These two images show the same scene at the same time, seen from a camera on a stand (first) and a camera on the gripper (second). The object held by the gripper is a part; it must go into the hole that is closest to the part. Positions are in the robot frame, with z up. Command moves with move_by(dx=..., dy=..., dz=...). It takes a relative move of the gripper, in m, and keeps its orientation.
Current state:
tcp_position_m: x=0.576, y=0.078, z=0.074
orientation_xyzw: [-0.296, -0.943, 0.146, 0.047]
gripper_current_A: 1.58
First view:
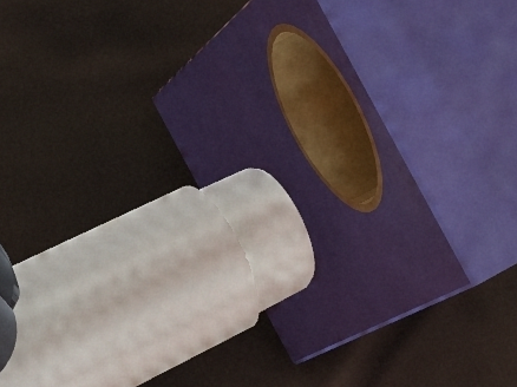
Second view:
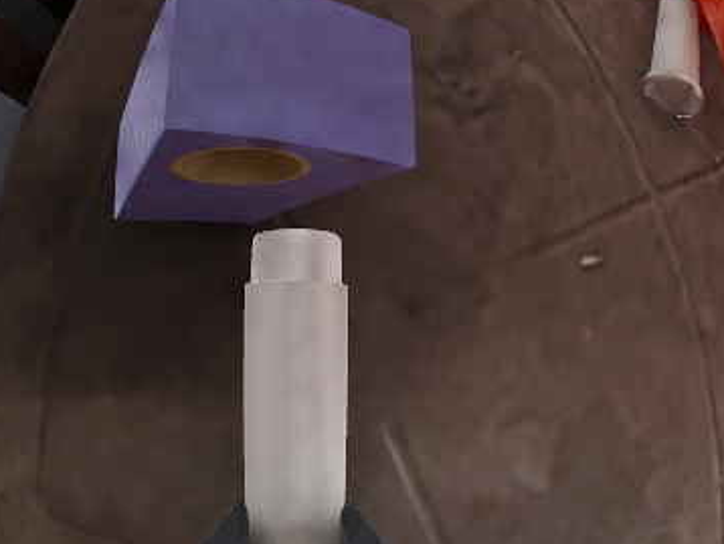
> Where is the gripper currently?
x=0.576, y=0.078, z=0.074
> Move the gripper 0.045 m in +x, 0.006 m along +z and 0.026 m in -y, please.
move_by(dx=0.045, dy=-0.026, dz=0.006)
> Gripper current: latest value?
1.58 A
